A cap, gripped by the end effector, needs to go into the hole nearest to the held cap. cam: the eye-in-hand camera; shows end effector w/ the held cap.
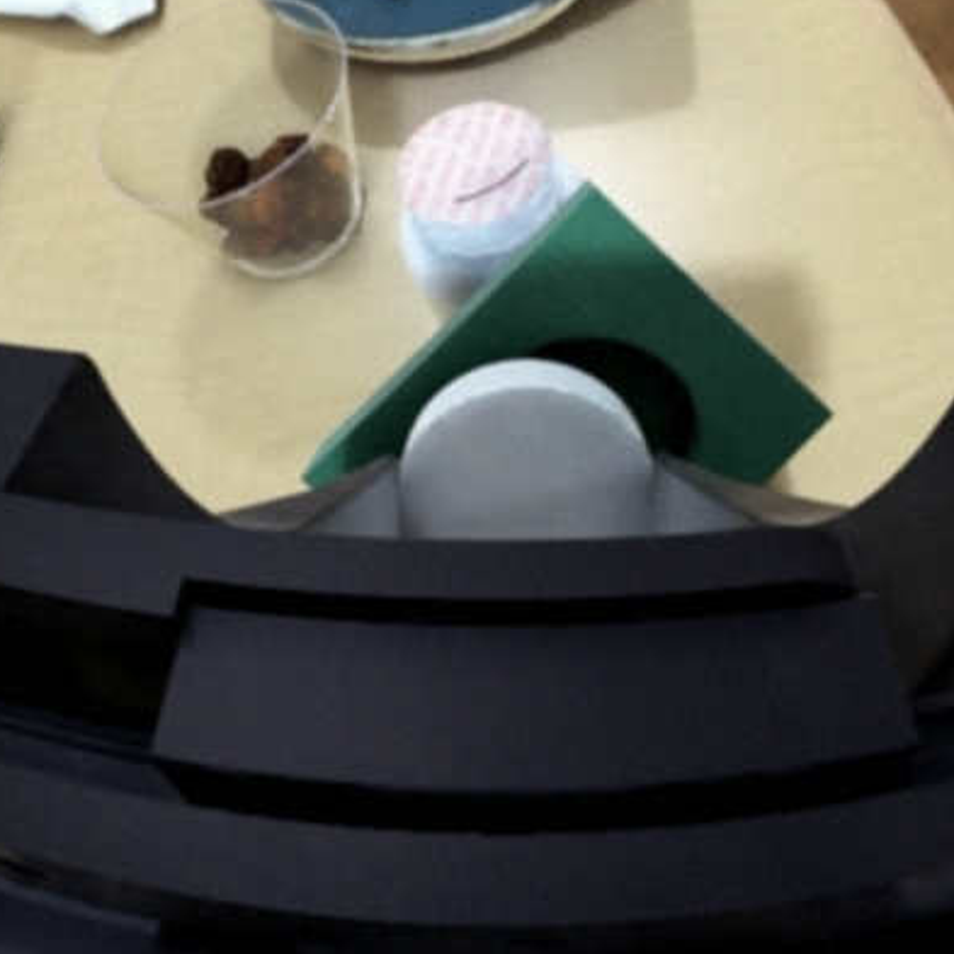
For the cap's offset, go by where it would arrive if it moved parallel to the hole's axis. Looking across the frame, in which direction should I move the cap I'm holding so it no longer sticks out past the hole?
To the right.
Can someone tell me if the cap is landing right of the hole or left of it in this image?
It's landing left of it.
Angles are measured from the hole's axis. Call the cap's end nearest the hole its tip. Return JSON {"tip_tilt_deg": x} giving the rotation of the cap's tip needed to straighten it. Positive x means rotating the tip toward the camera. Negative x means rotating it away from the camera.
{"tip_tilt_deg": 2.9}
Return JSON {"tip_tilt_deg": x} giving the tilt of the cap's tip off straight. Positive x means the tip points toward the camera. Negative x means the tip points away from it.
{"tip_tilt_deg": -2.9}
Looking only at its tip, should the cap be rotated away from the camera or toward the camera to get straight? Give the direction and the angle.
Toward the camera, 2.9°
